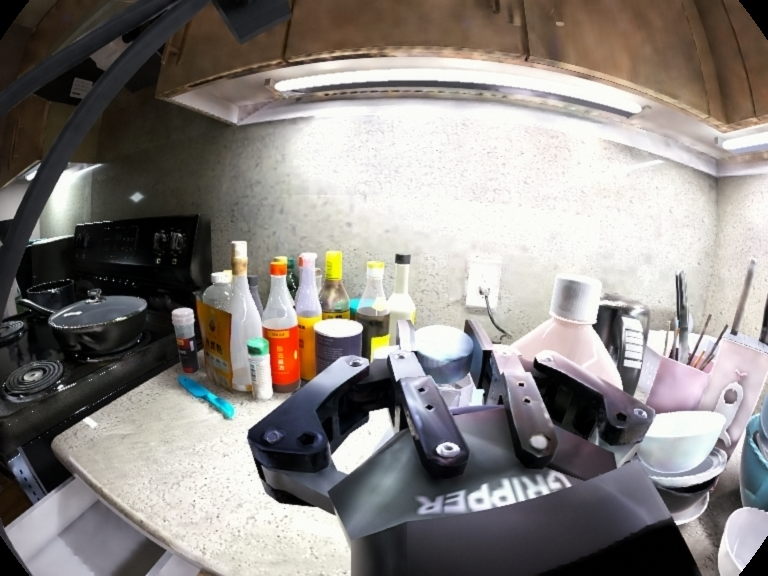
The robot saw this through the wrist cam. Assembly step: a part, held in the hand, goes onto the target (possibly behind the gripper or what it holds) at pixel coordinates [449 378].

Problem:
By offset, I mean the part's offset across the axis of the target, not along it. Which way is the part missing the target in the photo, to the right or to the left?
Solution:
It's missing it to the left.
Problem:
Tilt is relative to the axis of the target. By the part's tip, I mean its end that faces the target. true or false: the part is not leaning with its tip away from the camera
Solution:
false
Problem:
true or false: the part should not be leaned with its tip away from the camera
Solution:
true
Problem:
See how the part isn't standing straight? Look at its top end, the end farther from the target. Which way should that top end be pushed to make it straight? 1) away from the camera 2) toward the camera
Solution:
1
